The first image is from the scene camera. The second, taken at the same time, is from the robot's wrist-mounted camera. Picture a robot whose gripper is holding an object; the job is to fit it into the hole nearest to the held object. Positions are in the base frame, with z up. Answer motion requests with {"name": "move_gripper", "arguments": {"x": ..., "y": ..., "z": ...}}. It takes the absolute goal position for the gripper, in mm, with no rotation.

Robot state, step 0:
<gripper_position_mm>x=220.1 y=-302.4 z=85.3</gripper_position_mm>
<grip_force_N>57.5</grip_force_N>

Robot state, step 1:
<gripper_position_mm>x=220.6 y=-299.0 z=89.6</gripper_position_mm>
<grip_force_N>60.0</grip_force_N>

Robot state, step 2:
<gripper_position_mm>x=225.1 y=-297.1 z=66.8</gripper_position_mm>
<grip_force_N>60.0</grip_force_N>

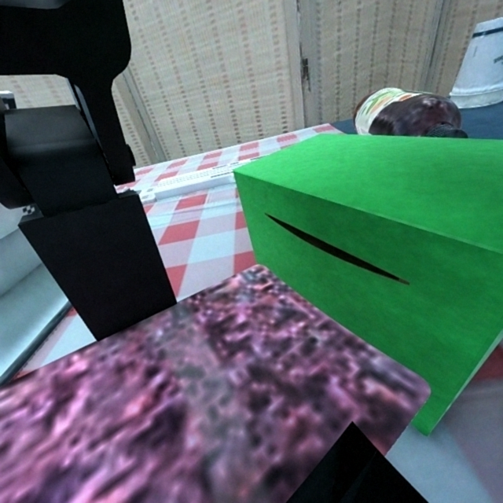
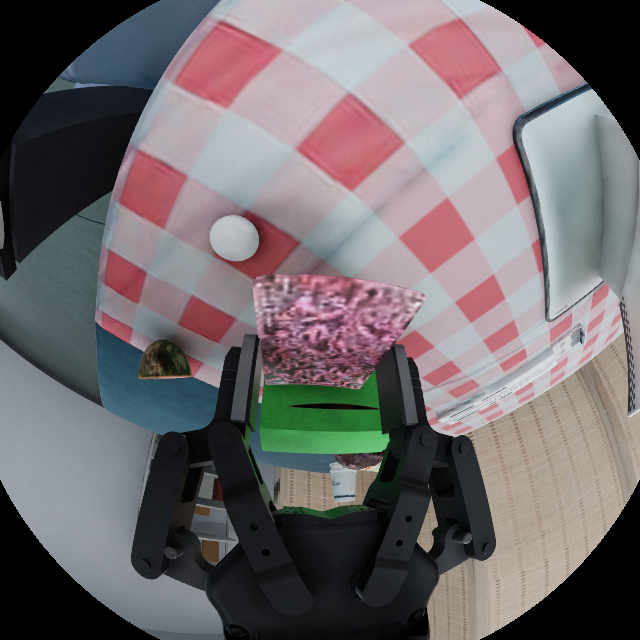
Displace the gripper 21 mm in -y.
{"name": "move_gripper", "arguments": {"x": 225.1, "y": -318.1, "z": 66.8}}
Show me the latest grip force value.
60.0 N
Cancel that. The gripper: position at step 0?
x=220.1 y=-302.4 z=85.3
